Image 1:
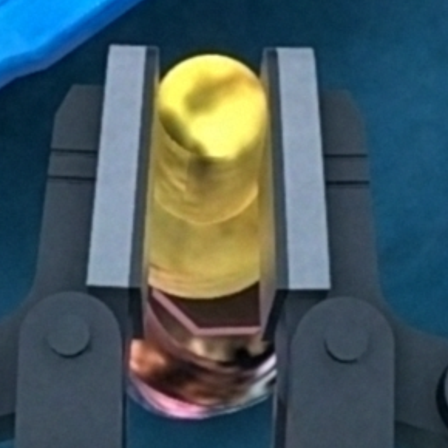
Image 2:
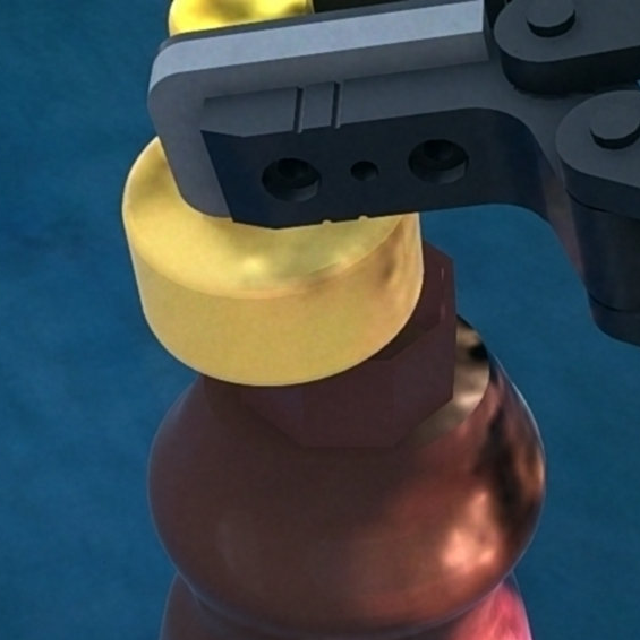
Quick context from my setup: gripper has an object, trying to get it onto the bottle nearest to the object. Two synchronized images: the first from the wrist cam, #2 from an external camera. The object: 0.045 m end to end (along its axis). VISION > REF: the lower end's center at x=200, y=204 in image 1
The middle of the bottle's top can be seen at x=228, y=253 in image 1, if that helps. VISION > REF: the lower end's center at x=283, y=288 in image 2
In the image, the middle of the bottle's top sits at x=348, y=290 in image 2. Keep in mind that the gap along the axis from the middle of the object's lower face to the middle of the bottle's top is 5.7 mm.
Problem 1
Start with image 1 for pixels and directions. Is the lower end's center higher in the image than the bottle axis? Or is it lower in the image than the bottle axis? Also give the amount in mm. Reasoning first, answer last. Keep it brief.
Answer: Lower end at x=200, y=204, bottle at x=228, y=253
Gap along the axis ≈ 5.7 mm
Pushed straight on, it lands at x=198, y=210
Its miss has a component of 43.8 px up in the image
Scale that way ≈ 5.31 px/mm
Offset = 43.8 / 5.31 = 8.2 mm
=> 8.2 mm higher
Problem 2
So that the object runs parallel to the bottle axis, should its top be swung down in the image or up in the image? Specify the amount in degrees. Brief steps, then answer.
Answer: Lower end at x=200, y=204
30 mm back along its center line: x=207, y=144
If it were straight, that would be at x=210, y=161
The difference has a component of 17.4 px up in the image
At about 6.38 px/mm, that's 17.4 / 6.38 = 2.7 mm
Its top leans asin(2.7 / 30) = 5° that way, so its lower end points down in the image
=> 5 degrees down
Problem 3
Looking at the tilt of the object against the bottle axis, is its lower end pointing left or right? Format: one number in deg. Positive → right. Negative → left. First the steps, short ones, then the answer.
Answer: Lower end at x=200, y=204
30 mm back along its center line: x=207, y=144
If it were straight, that would be at x=210, y=161
The difference has a component of 2.7 px left
At about 6.61 px/mm, that's 2.7 / 6.61 = 0.4 mm
Its top leans asin(0.4 / 30) = 1° that way, so its lower end points right
=> 1
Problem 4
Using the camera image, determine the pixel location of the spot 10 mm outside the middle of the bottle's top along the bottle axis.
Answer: x=232, y=244
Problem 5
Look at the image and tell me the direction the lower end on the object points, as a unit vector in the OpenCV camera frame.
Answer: [0.03, 0.48, 0.88]
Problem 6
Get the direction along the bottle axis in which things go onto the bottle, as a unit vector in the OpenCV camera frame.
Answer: [0.02, 0.39, 0.92]
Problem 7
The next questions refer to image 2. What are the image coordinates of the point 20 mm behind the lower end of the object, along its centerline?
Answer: x=264, y=170
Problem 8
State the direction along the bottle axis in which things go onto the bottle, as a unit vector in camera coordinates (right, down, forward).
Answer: [0.01, 0.67, 0.74]
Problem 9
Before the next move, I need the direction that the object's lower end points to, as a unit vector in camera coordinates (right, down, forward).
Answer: [0.10, 0.65, 0.75]
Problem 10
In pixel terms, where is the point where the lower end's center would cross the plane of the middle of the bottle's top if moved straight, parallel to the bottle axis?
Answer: x=283, y=319
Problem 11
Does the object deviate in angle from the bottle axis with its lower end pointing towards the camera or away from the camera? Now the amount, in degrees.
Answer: 1 degree away
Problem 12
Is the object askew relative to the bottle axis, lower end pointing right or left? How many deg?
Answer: 5 degrees right
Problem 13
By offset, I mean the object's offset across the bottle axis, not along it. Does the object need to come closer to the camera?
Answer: No.
